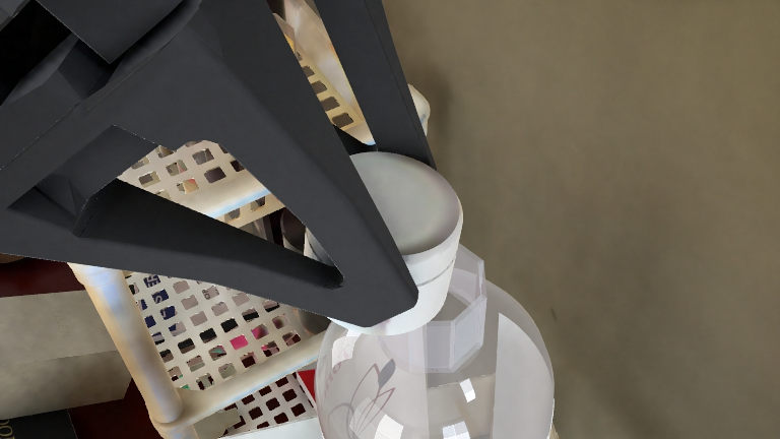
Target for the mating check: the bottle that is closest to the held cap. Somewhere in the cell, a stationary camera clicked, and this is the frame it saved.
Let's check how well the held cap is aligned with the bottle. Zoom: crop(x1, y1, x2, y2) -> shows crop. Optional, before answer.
crop(270, 99, 610, 439)
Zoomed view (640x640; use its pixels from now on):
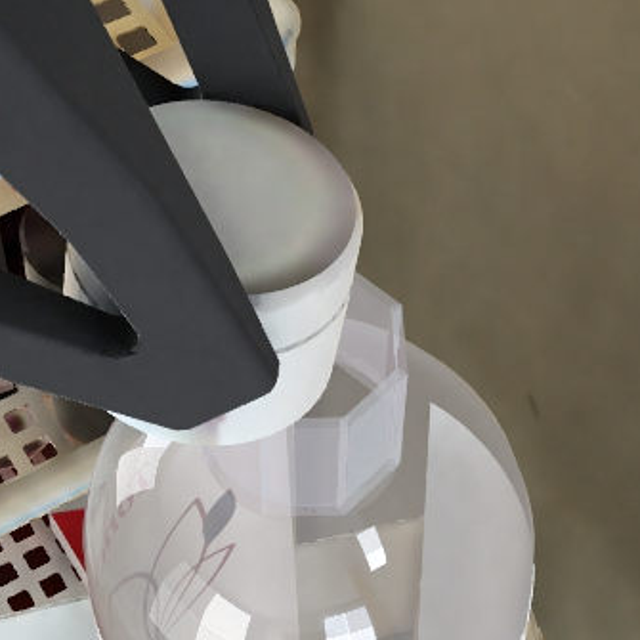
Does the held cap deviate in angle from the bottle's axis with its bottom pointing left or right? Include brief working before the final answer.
Bottom at (198, 335)
20 mm back along its center line: (222, 215)
If it were straight, that would be at (192, 226)
The difference has a component of 30.0 px right
At about 9.25 px/mm, that's 30.0 / 9.25 = 3.2 mm
Its rear end leans asin(3.2 / 20) = 9° that way, so its bottom points left
Final answer: left
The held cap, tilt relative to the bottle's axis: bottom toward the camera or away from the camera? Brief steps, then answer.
Bottom at (198, 335)
20 mm back along its center line: (222, 215)
If it were straight, that would be at (192, 226)
The difference has a component of 13.3 px away from the camera
At about 7.14 px/mm, that's 13.3 / 7.14 = 1.9 mm
Its rear end leans asin(1.9 / 20) = 5° that way, so its bottom points toward the camera
Final answer: toward
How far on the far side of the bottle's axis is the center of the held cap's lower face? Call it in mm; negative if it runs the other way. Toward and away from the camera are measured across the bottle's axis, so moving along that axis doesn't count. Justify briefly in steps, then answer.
Bottom at (198, 335), bottle at (301, 340)
Gap along the axis ≈ 6.7 mm
Pushed straight on, it lands at (200, 368)
Its miss has a component of 26.5 px toward the camera
Scale that way ≈ 6.82 px/mm
Offset = 26.5 / 6.82 = 3.9 mm
Final answer: -3.9
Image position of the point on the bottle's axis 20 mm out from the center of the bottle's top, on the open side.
(303, 236)
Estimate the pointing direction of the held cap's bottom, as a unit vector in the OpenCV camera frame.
[-0.14, 0.70, 0.70]
